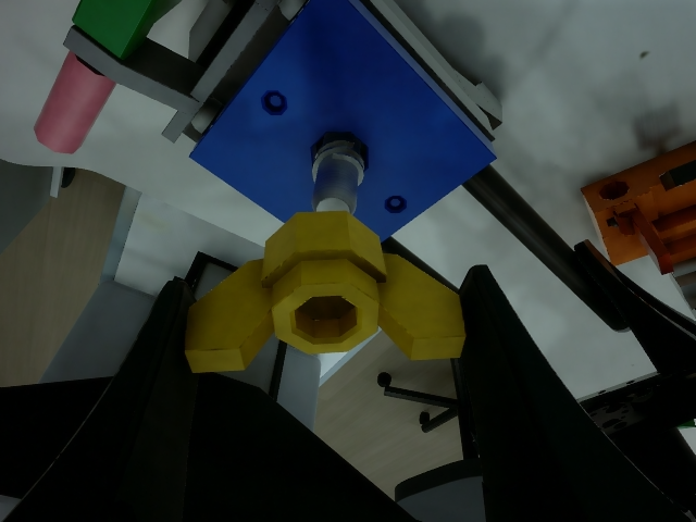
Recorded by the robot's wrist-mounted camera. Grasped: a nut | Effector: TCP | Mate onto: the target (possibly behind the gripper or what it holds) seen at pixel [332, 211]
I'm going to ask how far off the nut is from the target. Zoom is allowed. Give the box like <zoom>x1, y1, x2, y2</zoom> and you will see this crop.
<zoom>130, 120, 430, 420</zoom>
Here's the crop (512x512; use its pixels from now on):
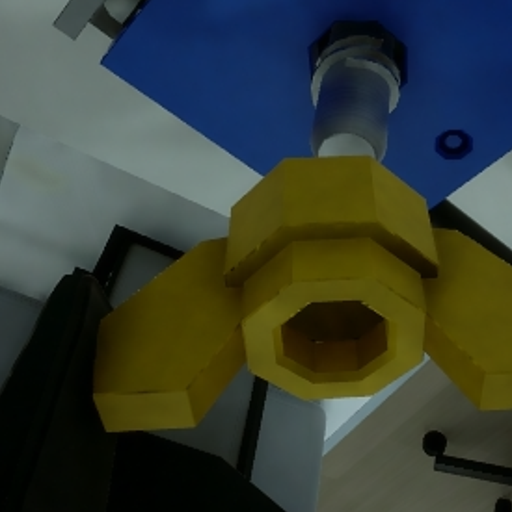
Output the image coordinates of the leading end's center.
[330, 231]
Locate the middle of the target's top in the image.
[346, 156]
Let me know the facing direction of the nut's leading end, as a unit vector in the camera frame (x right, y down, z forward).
[-0.07, -0.66, 0.75]
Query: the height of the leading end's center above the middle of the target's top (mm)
23 mm
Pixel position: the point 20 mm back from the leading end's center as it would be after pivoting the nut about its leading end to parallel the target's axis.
[318, 315]
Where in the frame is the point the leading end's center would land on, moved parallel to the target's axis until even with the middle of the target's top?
[341, 153]
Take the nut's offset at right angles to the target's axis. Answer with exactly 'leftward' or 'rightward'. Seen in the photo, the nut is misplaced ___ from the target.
leftward
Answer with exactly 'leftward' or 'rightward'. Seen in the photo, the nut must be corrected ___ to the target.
rightward
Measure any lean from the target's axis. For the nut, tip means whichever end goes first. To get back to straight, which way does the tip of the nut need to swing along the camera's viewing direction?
Toward the camera
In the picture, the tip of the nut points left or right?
left
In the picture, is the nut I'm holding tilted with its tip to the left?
Yes
